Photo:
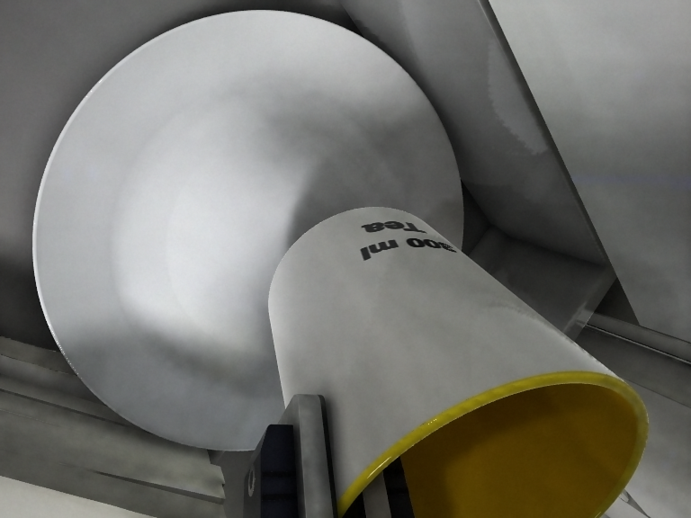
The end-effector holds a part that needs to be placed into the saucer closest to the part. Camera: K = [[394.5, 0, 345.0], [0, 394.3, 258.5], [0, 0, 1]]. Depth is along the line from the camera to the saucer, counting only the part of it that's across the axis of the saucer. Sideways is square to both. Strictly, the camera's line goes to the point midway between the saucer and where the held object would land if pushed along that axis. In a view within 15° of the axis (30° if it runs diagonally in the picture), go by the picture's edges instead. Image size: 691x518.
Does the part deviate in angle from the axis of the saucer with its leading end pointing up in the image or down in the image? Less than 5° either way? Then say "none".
Up
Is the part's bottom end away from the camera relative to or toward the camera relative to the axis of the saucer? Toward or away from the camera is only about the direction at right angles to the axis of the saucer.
Away
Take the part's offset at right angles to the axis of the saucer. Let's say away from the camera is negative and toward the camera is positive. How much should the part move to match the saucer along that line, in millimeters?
+23 mm
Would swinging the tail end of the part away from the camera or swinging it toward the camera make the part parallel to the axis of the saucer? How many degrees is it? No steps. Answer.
3° away
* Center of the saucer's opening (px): [304, 254]
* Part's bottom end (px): [362, 293]
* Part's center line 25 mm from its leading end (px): [382, 328]
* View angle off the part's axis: 37°
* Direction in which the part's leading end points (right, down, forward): [-0.27, -0.45, 0.85]
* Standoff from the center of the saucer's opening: 20 mm
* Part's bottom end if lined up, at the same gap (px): [324, 265]
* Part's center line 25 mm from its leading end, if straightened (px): [396, 313]
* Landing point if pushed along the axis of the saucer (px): [340, 281]
